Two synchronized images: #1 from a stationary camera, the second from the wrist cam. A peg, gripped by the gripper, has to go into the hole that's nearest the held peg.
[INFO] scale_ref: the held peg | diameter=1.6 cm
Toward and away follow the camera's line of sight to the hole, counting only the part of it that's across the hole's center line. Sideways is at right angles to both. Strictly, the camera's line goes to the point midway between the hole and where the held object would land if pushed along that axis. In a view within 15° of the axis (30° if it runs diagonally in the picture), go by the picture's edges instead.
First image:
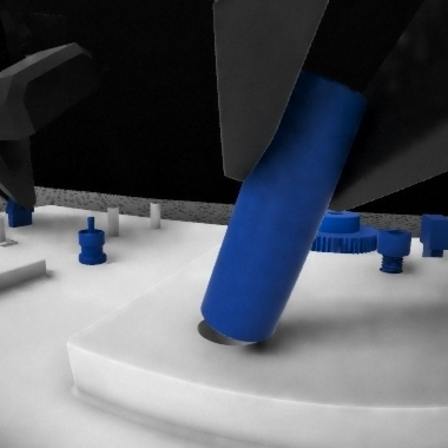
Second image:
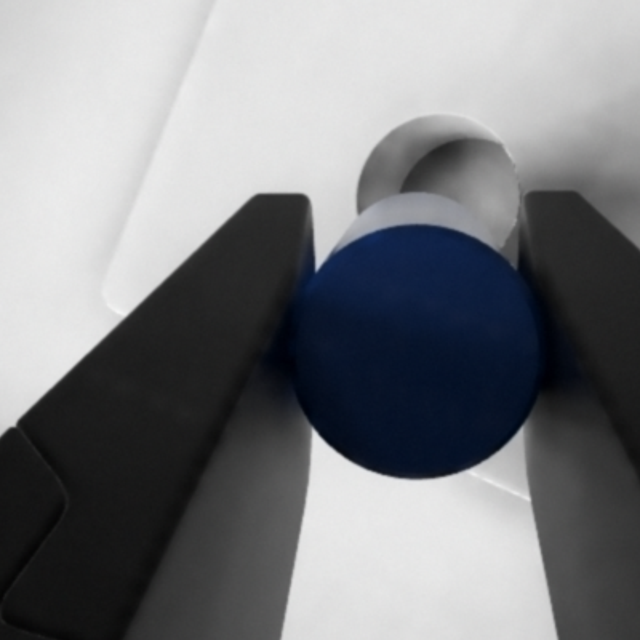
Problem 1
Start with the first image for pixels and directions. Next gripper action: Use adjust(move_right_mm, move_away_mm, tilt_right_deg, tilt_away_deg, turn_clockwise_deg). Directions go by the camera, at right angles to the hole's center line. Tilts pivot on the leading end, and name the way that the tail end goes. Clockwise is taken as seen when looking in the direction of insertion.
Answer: adjust(-0.7, 8.4, -17, 9, 0)
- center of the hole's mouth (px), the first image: (234, 327)
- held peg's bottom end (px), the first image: (237, 318)
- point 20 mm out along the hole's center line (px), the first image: (235, 246)
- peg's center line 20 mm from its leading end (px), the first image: (270, 234)
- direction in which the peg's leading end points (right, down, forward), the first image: [-0.34, 0.93, 0.16]
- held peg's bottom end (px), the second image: (417, 275)
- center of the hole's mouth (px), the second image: (436, 197)
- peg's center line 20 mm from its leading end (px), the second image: (417, 299)
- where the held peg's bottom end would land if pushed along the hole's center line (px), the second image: (434, 280)
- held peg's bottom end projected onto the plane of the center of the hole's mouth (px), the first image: (237, 345)
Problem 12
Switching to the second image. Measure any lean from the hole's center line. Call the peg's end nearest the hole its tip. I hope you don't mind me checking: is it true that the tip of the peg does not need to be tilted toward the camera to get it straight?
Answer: No
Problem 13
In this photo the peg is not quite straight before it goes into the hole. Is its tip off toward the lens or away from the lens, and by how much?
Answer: Away from the lens, 19°
